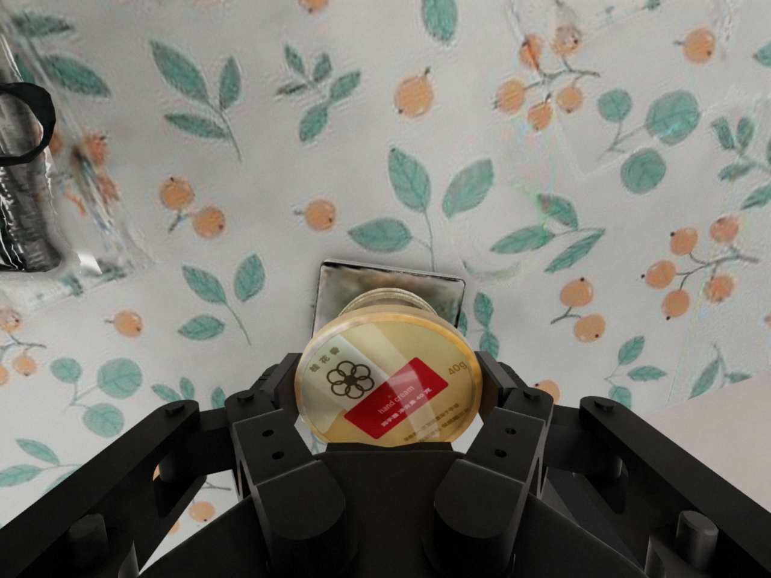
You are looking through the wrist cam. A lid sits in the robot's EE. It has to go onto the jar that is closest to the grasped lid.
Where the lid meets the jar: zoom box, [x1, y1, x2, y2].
[270, 238, 610, 578]
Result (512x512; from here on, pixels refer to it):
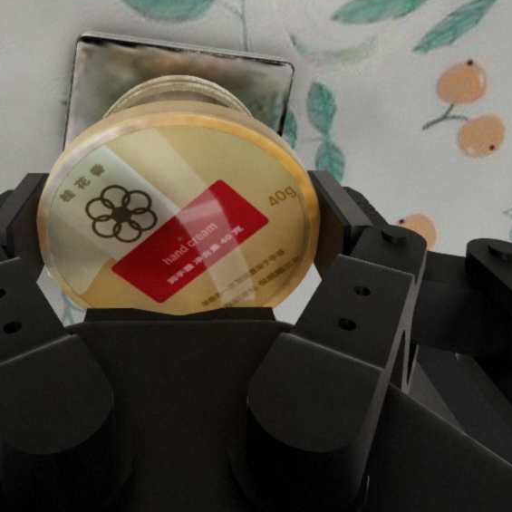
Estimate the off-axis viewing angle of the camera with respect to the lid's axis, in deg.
40
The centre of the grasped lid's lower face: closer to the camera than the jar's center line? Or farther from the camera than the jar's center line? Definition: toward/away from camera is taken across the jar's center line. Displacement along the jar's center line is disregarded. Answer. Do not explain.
closer
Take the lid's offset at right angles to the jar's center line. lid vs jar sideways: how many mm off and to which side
0.7 mm, left
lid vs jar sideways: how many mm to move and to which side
0.7 mm, right
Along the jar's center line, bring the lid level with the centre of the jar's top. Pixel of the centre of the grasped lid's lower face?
(176, 149)
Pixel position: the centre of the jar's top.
(178, 171)
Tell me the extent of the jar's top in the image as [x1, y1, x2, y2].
[89, 84, 267, 253]
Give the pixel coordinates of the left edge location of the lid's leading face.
(43, 225)
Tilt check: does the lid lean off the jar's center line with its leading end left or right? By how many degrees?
1 degree right
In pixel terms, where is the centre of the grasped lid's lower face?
(178, 221)
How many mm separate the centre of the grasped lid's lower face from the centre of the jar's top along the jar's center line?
63.7 mm
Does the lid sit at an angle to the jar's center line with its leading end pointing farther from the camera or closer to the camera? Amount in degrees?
15 degrees closer
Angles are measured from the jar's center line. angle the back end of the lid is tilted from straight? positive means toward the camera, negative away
-15°
